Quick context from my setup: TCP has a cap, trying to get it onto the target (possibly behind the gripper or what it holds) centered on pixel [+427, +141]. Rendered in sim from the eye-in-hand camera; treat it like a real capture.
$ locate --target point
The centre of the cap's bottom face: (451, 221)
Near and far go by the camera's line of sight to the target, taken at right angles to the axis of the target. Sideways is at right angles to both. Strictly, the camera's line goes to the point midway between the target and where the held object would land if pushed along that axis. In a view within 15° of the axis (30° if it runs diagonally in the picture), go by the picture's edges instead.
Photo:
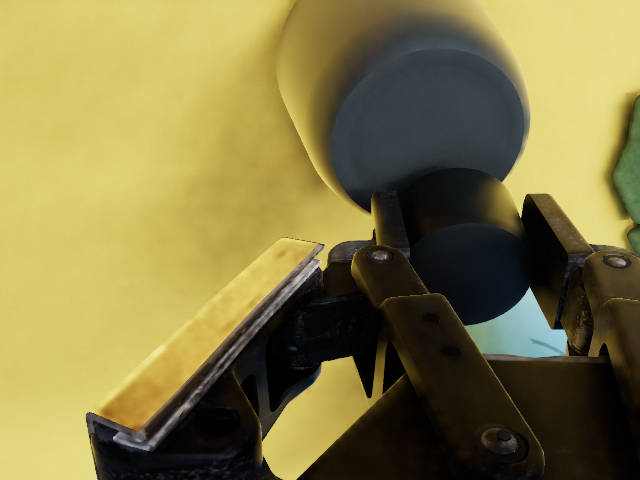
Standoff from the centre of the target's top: 6 mm
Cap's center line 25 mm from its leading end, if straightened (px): (476, 272)
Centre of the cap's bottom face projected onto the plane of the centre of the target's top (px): (446, 211)
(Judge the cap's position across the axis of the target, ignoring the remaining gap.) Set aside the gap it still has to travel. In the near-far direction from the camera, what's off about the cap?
It's too far from the camera.
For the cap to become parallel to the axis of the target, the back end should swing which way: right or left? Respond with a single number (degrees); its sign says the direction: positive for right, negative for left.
7
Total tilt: 7 degrees
